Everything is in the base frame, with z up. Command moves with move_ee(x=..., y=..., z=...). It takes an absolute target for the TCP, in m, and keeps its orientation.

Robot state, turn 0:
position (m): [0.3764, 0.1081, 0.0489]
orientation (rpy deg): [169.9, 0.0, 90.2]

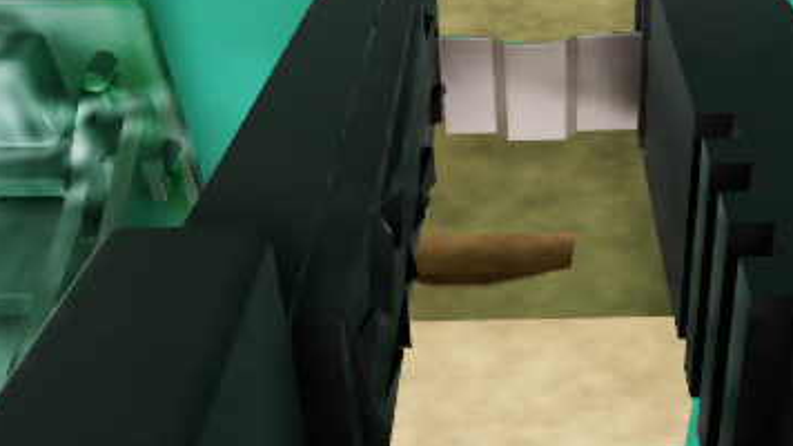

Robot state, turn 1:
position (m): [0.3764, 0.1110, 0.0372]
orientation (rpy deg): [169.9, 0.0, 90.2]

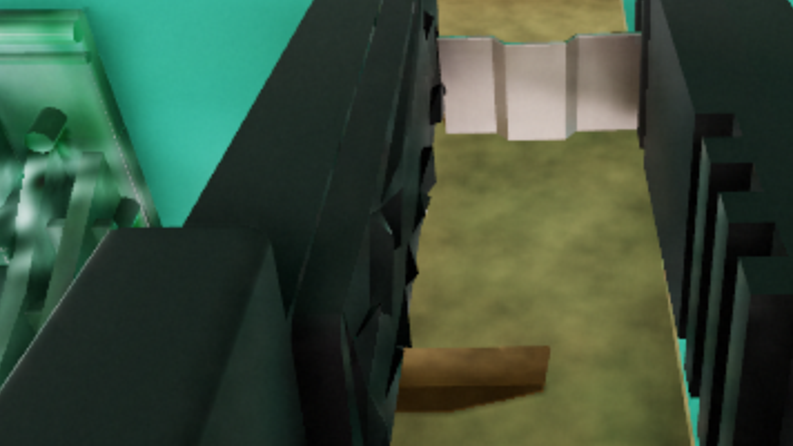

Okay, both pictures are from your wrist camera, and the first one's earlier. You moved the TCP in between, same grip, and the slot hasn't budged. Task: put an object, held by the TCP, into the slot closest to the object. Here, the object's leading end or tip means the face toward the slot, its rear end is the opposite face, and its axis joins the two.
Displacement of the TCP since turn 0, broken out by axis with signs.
[0.0000, 0.0029, -0.0117]
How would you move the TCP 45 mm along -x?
move_ee(x=0.3314, y=0.1110, z=0.0372)
